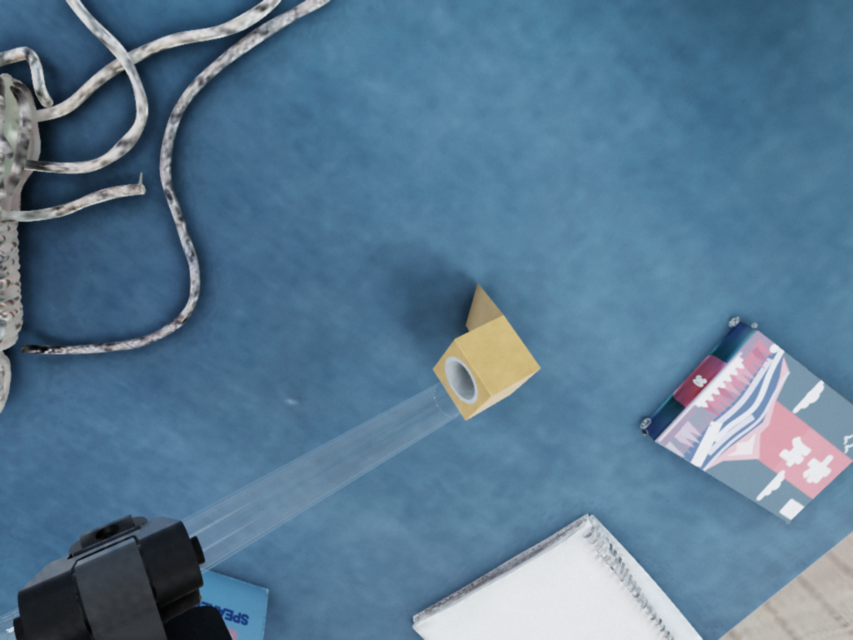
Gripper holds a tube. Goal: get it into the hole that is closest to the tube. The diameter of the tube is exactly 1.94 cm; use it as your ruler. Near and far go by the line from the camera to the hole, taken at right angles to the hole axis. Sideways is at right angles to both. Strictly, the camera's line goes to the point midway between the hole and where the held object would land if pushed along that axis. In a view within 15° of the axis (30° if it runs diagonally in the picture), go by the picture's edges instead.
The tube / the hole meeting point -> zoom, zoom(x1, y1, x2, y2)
zoom(300, 300, 510, 510)
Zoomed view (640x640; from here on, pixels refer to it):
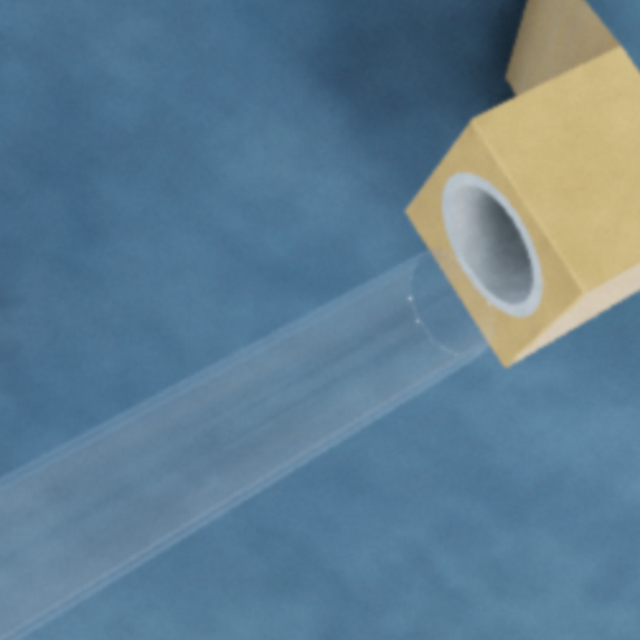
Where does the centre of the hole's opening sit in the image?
(490,244)
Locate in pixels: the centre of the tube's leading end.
(451,303)
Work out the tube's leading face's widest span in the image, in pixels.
118 px
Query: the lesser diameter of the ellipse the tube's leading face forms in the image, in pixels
75 px
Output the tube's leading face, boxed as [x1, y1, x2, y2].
[409, 248, 496, 357]
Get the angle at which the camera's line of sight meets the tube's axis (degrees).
50 degrees
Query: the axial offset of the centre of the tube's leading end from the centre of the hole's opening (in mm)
4.7 mm
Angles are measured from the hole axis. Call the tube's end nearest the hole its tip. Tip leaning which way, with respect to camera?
Away from the camera.
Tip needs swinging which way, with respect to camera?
Toward the camera.
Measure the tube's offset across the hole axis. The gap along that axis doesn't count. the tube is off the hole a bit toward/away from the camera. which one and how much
away, 13.1 mm
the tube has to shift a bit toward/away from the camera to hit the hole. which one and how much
toward, 13.1 mm
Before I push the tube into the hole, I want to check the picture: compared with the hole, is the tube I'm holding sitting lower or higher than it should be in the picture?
lower
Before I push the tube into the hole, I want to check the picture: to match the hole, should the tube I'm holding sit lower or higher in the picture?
higher
